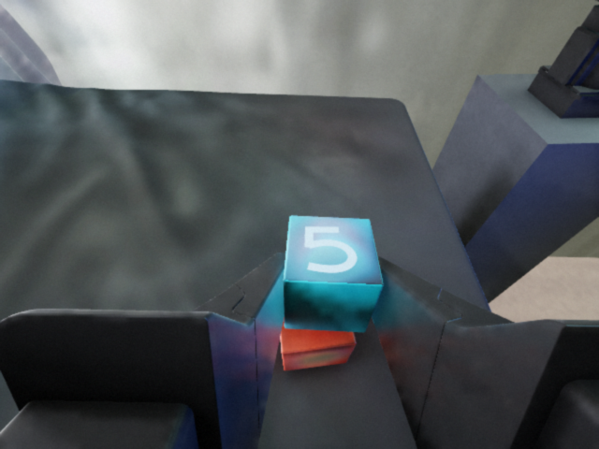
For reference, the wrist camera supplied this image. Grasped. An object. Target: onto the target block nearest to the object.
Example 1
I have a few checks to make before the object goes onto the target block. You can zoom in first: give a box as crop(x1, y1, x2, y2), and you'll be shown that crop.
crop(220, 150, 430, 360)
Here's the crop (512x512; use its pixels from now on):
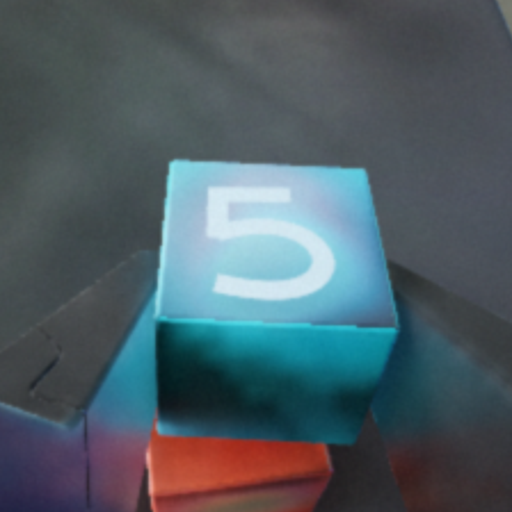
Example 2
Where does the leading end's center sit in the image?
(253, 356)
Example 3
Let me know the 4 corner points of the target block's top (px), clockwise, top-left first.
(136, 325), (296, 309), (336, 474), (149, 497)
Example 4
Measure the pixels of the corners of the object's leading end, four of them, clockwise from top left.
(169, 281), (334, 289), (356, 447), (156, 437)
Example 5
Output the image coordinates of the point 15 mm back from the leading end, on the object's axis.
(262, 300)
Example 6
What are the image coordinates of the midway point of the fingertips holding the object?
(244, 284)
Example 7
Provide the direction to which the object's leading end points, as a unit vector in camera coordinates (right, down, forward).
[-0.03, 0.73, 0.68]
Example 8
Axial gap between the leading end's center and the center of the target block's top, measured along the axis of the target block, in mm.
9.0 mm
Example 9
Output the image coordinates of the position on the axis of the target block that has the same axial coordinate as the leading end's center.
(232, 373)
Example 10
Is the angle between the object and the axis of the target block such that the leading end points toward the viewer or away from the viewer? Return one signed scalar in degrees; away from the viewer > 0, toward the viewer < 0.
-8
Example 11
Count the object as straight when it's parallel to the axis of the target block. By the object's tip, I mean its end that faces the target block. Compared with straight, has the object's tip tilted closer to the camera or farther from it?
Closer to the camera.
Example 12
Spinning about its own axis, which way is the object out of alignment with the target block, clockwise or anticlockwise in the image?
It's out clockwise.
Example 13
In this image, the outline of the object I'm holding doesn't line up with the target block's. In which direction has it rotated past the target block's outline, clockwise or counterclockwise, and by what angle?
Clockwise, 9°.
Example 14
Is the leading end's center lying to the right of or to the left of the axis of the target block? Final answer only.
right
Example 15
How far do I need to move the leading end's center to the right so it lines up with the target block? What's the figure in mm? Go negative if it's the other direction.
-3.1
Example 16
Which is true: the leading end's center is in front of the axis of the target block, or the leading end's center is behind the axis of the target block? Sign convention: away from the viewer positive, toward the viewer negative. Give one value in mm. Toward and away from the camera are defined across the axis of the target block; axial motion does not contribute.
3.7
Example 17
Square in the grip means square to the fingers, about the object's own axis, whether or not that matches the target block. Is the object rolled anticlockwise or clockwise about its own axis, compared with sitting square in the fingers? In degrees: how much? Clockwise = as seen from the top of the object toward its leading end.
clockwise, 2 degrees
